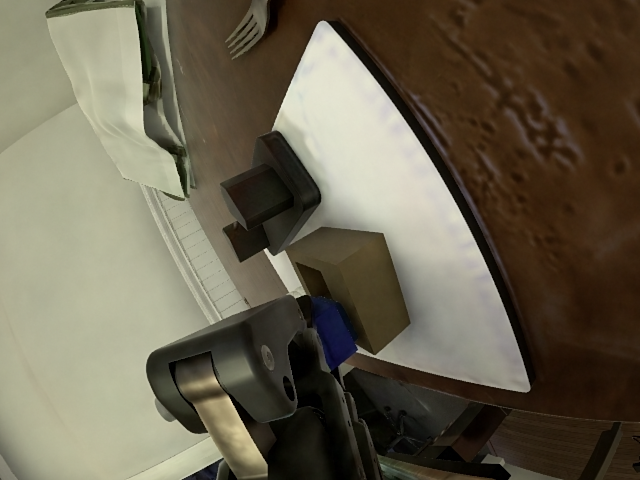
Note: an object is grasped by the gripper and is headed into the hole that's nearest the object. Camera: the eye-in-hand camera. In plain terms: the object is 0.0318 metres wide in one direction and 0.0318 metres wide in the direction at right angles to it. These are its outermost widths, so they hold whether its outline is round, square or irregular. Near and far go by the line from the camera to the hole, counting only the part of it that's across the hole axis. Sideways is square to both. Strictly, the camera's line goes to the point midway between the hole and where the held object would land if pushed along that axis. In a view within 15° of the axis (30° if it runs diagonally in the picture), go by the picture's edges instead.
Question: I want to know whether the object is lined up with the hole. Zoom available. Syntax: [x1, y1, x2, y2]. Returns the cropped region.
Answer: [220, 270, 430, 480]
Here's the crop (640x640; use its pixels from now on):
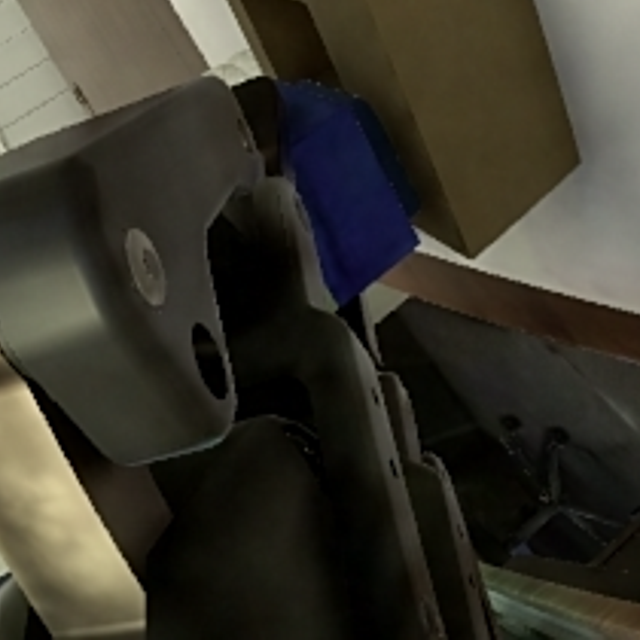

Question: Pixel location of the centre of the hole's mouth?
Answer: (295, 56)

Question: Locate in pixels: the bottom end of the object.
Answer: (361, 143)

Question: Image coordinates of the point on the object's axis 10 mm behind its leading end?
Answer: (320, 174)

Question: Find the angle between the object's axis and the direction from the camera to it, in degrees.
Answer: 71

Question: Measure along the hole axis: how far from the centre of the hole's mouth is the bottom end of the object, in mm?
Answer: 1 mm

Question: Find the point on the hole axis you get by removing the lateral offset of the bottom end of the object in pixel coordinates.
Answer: (289, 60)

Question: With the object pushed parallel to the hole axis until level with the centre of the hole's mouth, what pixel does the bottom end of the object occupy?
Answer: (366, 139)

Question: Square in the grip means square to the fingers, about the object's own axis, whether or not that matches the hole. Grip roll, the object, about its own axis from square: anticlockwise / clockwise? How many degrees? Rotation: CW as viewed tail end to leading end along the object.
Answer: 6° anticlockwise

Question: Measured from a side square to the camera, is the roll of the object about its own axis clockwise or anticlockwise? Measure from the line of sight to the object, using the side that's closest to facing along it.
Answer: Clockwise

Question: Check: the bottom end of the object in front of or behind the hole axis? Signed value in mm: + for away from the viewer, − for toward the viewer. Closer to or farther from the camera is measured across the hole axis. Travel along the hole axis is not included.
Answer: -6

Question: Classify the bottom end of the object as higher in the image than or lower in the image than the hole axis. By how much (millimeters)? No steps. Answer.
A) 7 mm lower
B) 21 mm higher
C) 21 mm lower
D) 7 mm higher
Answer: C

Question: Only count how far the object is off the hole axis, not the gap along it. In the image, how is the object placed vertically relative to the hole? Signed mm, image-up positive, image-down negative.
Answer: -21 mm

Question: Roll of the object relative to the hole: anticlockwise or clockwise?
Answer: Anticlockwise

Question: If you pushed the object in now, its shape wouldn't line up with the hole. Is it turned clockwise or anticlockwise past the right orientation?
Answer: It's turned anticlockwise past it.

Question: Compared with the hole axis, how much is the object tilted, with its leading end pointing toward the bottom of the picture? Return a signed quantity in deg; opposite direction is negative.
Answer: -1

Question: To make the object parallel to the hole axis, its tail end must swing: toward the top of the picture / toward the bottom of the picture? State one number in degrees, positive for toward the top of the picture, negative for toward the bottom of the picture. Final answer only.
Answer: +1
